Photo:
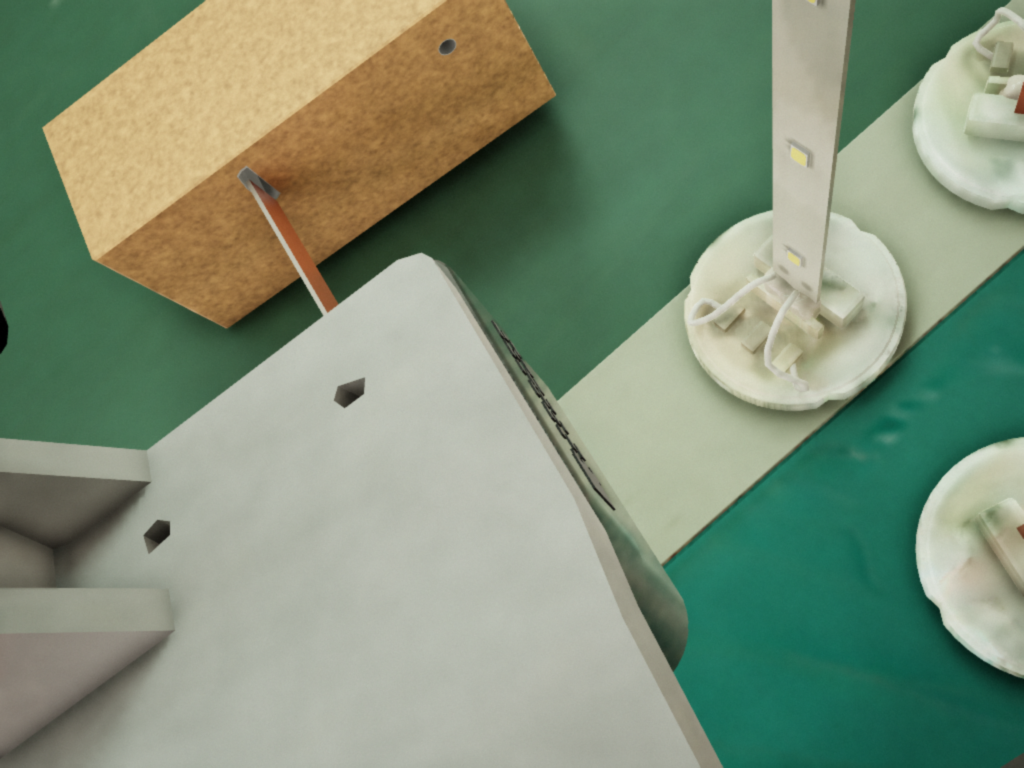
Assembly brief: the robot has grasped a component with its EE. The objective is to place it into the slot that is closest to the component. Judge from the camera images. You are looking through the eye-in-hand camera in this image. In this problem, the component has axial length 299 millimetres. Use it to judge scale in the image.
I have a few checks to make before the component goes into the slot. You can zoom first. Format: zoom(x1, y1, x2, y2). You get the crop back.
zoom(200, 160, 370, 330)
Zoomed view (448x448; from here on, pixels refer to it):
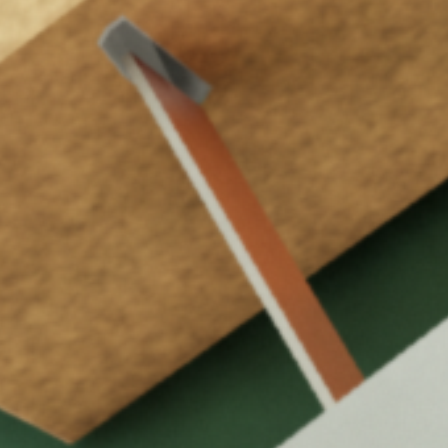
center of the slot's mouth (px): (151,68)
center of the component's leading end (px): (161,82)
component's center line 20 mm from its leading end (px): (267,272)
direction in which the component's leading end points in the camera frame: [-0.49, -0.78, 0.38]
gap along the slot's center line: 1.0 mm
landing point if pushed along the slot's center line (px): (157,73)
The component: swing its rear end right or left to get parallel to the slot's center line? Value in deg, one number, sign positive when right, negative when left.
-2.3
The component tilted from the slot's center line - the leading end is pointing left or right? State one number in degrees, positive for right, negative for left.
-2.3
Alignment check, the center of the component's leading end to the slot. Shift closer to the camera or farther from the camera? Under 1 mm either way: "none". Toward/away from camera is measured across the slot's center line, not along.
none
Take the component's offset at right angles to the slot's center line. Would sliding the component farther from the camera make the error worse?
Yes
